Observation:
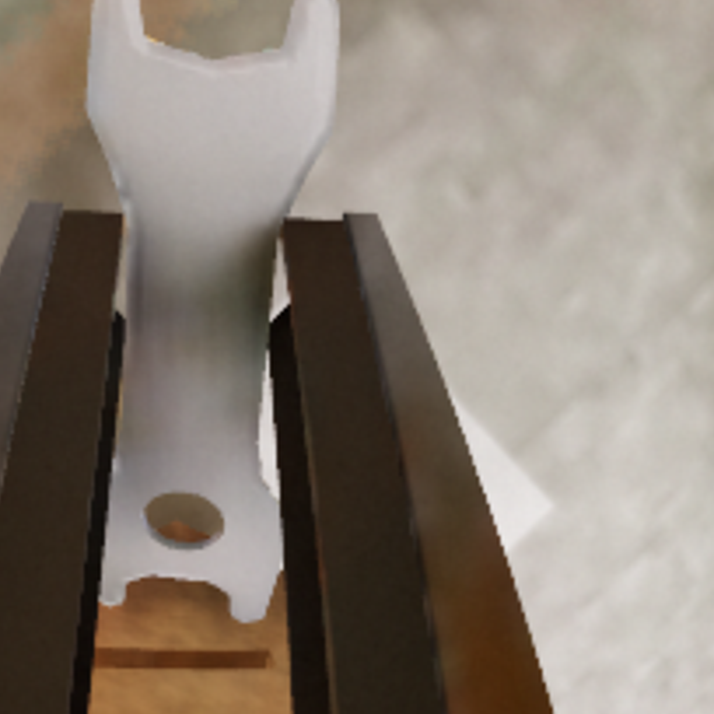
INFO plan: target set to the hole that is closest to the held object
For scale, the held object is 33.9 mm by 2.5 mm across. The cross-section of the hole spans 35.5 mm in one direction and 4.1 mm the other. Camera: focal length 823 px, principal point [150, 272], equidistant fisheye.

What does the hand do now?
Tilt the held object's rear end 8° to the near side, pivoting on its leading end. Roll it 7° counterclockwise, as seen from its rear end. Shift the held object 0.8 cm to the near side. Then slide it straight in.
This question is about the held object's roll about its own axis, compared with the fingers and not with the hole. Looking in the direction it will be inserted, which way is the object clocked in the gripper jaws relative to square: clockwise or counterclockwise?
Clockwise
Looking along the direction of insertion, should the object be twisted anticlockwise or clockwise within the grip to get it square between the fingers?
anticlockwise
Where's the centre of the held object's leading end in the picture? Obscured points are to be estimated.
[176, 612]
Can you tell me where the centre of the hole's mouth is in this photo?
[175, 659]
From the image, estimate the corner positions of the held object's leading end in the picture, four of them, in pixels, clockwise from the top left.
[101, 597], [257, 616], [256, 626], [98, 607]
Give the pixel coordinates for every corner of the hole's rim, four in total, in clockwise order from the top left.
[75, 646], [272, 649], [273, 669], [73, 666]
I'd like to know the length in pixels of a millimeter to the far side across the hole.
4.9
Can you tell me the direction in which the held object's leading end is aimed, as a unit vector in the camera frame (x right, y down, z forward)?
[-0.03, 0.89, 0.46]
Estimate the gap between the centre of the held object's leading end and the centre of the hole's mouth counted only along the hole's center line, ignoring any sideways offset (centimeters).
0.3
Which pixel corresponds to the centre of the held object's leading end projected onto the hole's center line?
[176, 652]
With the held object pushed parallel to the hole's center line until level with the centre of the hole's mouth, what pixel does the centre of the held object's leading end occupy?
[176, 619]
